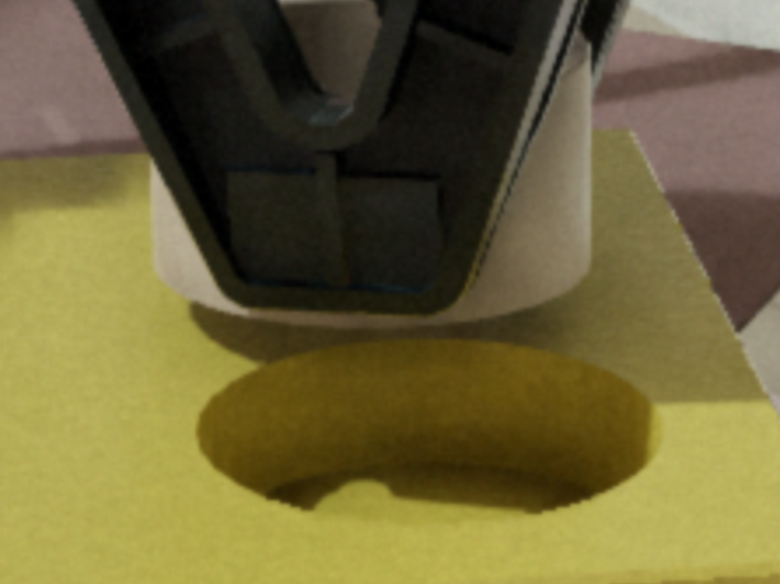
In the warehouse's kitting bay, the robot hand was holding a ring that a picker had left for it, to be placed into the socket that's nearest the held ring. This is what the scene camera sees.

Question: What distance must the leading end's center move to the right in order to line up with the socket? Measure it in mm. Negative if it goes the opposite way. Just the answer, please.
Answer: 3
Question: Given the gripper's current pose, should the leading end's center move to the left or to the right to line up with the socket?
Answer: Right
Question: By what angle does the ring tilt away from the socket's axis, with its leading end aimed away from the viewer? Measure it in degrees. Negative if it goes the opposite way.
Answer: -4
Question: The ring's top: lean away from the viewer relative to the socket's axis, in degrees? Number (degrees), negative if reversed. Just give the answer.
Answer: 4
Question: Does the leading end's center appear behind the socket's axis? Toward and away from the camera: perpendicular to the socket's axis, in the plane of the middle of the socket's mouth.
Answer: Yes
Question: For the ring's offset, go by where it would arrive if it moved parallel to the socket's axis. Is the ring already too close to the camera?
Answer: No
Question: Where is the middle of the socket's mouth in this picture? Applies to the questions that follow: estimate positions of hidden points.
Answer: (429, 427)
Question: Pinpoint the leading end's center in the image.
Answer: (372, 261)
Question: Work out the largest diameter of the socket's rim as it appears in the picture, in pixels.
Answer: 466 px
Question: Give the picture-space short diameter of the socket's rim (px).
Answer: 185 px
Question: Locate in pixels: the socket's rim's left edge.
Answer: (195, 428)
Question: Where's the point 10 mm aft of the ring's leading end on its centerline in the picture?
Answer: (371, 96)
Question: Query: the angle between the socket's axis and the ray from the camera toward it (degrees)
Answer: 67 deg
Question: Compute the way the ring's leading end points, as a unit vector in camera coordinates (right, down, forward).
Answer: [-0.01, 0.94, 0.35]
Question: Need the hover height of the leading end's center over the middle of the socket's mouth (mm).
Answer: 3 mm
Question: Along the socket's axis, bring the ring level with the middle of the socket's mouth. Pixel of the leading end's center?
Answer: (372, 307)
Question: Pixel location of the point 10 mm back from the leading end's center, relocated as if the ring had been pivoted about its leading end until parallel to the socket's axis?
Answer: (371, 100)
